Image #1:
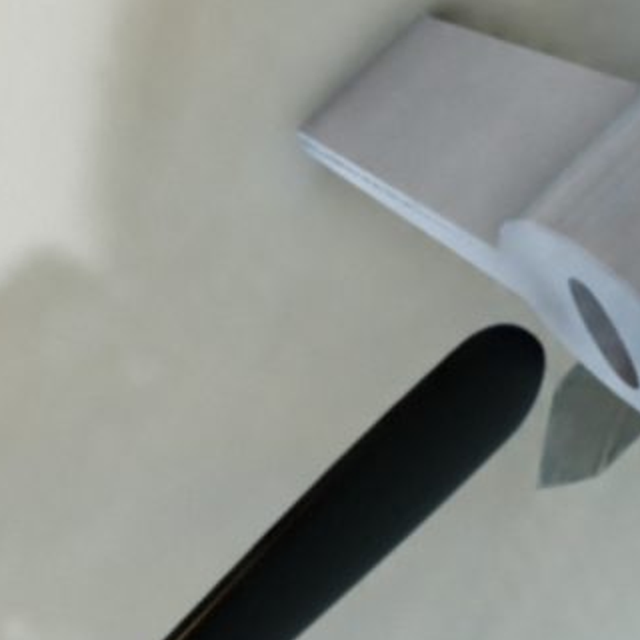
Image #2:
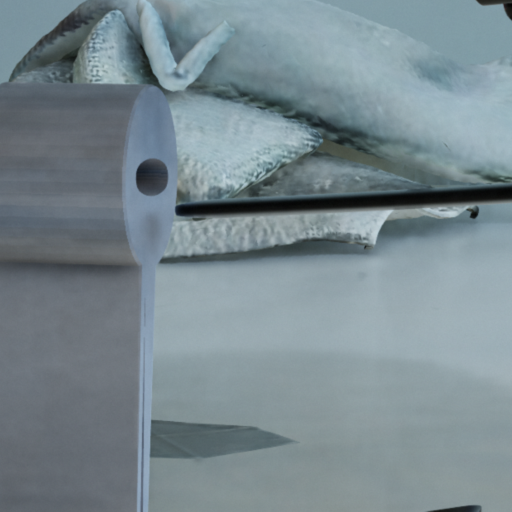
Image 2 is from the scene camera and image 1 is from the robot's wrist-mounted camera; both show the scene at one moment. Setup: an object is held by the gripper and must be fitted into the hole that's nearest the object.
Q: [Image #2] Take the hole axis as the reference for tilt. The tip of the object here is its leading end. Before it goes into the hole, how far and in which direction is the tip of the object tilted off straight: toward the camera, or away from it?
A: 8° away from the camera
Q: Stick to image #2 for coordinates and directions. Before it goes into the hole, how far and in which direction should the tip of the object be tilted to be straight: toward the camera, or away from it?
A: 8° toward the camera
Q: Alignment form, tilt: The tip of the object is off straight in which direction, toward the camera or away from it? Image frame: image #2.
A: The tip is off straight by 8° away from the camera.
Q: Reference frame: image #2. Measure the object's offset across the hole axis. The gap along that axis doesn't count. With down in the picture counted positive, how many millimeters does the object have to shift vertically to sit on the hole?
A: -6.6 mm
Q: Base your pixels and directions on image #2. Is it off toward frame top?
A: No
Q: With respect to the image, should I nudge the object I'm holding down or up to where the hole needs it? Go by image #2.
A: up
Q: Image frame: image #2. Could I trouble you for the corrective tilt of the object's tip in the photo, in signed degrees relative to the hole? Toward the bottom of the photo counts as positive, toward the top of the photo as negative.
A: -5°
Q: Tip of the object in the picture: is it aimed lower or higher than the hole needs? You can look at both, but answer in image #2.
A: lower
